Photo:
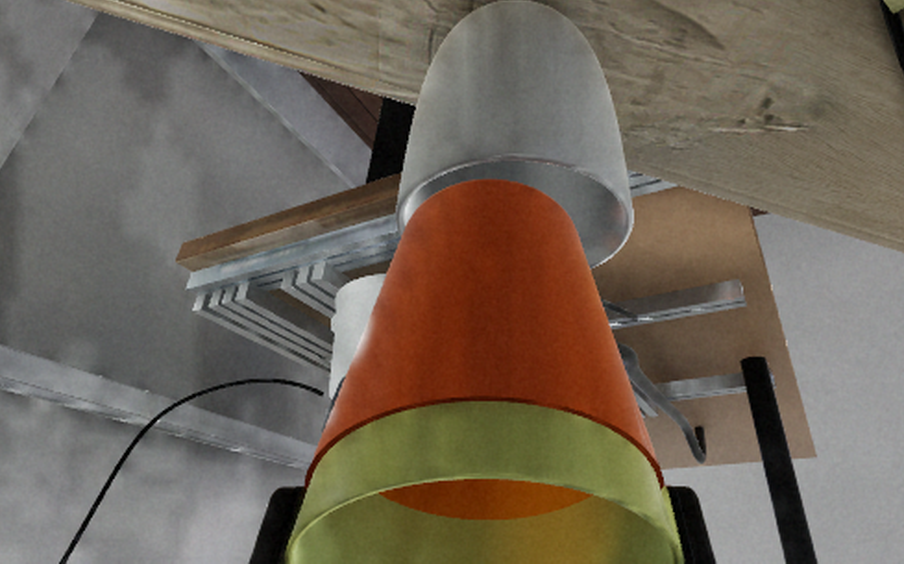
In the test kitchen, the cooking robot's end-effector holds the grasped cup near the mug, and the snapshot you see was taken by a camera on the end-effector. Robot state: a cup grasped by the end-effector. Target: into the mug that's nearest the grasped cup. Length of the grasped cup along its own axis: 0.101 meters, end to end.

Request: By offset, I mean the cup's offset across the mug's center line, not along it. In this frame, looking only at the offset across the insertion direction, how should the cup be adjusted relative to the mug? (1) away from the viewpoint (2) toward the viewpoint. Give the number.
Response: 1

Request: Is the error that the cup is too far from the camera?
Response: No

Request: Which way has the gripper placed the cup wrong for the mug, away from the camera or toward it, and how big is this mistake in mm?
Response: Toward the camera, 23 mm.

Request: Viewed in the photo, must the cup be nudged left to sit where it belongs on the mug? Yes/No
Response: No

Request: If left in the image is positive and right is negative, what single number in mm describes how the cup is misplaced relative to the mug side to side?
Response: +8 mm

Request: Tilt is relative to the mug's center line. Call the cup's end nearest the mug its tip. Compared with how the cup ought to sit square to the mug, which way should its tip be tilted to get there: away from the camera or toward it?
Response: Toward it

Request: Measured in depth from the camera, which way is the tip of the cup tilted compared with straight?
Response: Away from the camera
